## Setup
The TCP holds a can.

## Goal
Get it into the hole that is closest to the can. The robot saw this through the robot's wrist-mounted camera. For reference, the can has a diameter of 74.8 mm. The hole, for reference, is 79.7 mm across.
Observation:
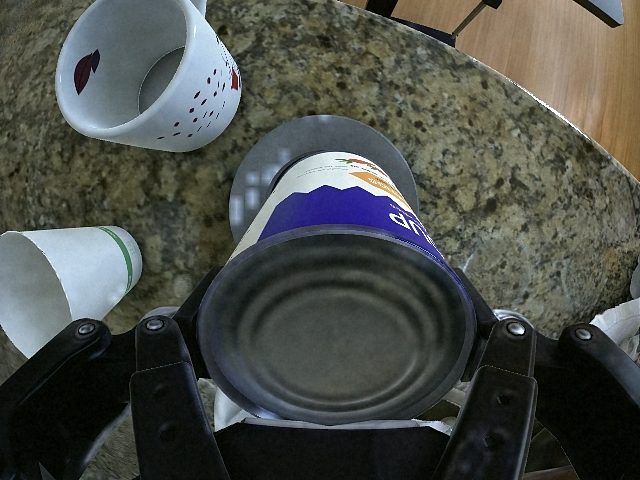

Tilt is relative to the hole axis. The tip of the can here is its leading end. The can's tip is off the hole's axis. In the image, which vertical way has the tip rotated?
Up

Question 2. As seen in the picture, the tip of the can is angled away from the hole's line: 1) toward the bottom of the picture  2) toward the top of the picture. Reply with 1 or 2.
2

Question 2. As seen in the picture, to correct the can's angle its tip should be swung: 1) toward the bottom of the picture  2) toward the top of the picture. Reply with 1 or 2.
1

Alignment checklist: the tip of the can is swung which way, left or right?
right

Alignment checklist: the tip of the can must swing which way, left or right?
left

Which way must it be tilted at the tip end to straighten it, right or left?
left

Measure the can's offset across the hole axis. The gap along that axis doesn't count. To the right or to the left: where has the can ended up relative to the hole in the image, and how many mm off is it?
To the right, 5 mm
